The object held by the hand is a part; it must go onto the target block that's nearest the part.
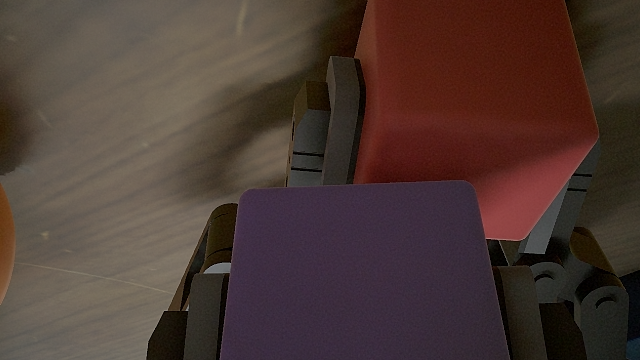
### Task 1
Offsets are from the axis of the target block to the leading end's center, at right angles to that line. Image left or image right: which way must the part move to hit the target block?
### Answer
Image right
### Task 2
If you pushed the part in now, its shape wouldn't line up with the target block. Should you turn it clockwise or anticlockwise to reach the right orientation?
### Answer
Turn it clockwise.
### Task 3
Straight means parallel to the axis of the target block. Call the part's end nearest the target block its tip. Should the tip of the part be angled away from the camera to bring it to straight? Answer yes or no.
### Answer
no
